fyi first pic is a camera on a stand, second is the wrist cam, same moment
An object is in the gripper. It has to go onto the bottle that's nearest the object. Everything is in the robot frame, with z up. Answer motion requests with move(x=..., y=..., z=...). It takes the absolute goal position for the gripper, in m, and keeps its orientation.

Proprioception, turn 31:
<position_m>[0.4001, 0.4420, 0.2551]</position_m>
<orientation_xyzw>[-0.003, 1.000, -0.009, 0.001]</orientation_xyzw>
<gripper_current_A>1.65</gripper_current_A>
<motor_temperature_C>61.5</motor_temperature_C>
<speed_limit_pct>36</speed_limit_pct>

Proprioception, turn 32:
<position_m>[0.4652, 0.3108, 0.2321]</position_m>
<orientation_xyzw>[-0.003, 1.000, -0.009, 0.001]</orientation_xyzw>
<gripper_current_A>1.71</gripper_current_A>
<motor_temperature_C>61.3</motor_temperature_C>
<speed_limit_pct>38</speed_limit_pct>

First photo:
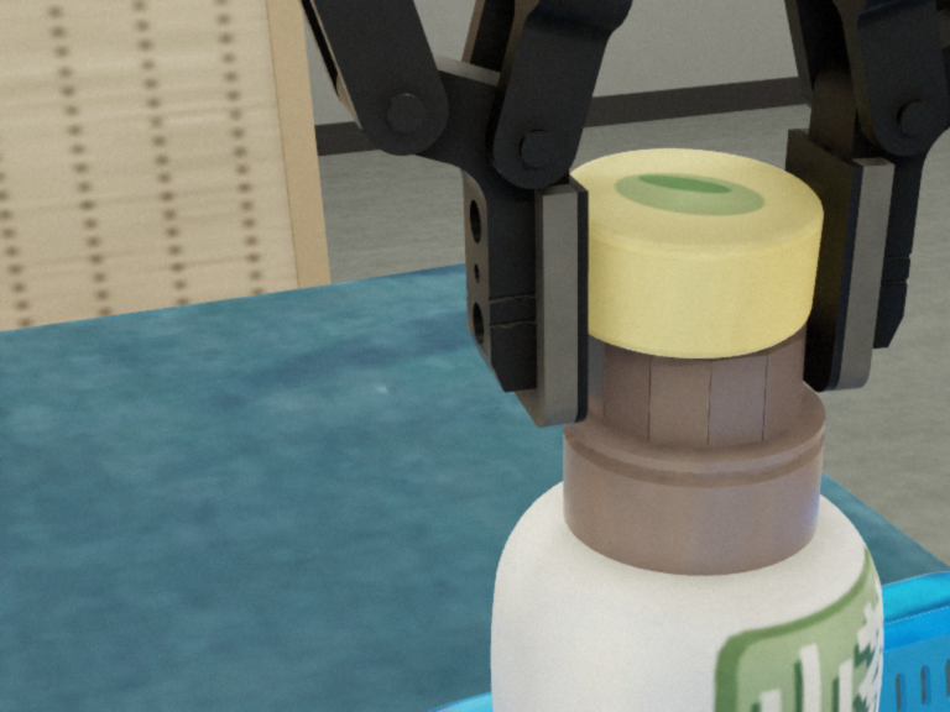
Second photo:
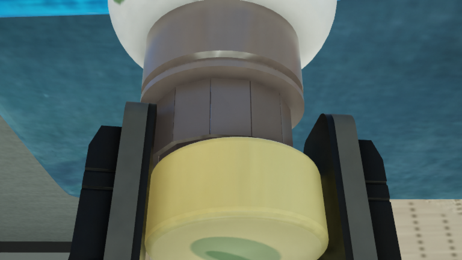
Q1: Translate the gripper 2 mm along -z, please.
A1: move(x=0.4652, y=0.3108, z=0.2301)

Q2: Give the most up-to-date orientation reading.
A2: [-0.003, 1.000, -0.009, 0.001]

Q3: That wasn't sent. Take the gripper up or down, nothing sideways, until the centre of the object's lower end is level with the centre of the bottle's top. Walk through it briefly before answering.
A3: Now at [0.4652, 0.3108, 0.2321]
Move by [0.0000, 0.0000, -0.0036]
x: 0.4652 + 0.0000 = 0.4652
y: 0.3108 + 0.0000 = 0.3108
z: 0.2321 - 0.0036 = 0.2285
Answer: move(x=0.4652, y=0.3108, z=0.2285)

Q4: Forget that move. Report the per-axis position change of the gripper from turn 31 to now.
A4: [0.0651, -0.1312, -0.0230]
